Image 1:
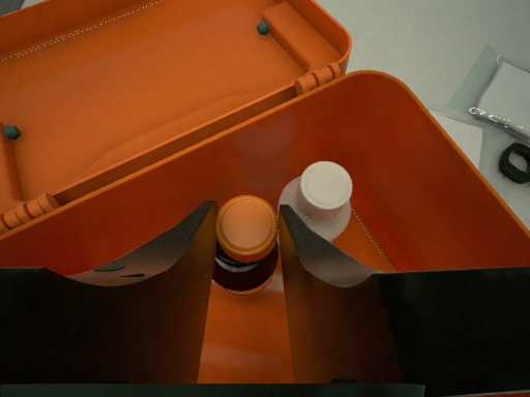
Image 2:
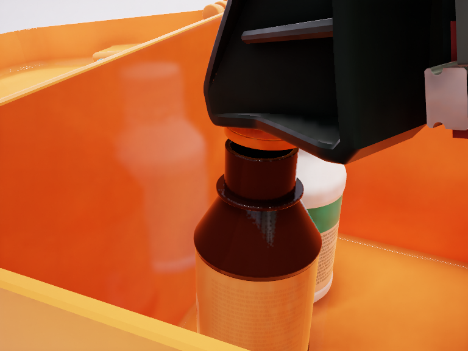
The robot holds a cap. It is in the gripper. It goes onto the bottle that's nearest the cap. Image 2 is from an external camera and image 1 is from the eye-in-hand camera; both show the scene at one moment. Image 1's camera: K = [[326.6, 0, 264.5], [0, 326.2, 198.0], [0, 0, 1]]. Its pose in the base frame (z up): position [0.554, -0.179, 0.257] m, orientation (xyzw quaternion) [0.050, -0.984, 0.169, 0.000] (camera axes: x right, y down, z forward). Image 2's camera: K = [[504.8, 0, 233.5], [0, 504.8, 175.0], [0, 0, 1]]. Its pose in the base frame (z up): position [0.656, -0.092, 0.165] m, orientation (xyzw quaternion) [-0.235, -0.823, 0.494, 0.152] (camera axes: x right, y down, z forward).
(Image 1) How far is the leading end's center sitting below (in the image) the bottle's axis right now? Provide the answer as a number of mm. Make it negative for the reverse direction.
-3

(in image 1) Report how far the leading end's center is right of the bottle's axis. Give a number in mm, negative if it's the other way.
+5

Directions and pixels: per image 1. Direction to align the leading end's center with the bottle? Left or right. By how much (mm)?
5 mm left

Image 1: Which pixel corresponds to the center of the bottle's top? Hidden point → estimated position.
[237, 239]

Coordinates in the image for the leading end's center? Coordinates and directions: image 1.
[247, 232]

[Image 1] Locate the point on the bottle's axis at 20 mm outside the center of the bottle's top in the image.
[234, 229]

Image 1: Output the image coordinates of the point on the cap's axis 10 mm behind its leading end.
[246, 227]

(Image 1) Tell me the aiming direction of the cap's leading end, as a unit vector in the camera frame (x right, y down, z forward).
[-0.01, 0.32, 0.95]

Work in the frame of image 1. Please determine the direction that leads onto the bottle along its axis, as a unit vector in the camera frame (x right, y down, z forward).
[-0.02, 0.33, 0.94]

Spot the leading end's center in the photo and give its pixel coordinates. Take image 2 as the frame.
[268, 131]

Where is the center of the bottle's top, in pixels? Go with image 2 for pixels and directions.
[261, 144]

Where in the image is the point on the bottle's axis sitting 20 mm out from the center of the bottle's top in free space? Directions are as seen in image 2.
[264, 84]

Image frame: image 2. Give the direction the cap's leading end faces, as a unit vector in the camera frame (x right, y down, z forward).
[-0.03, 0.88, 0.48]

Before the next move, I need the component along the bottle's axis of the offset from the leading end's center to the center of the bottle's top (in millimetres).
2

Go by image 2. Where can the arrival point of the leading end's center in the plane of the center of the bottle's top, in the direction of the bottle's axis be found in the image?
[267, 137]

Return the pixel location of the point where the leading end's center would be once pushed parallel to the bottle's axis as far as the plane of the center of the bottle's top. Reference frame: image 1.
[247, 233]

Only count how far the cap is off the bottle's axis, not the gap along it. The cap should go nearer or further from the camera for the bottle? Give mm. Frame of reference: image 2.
Nearer, 6 mm.

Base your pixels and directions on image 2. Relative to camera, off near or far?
Far
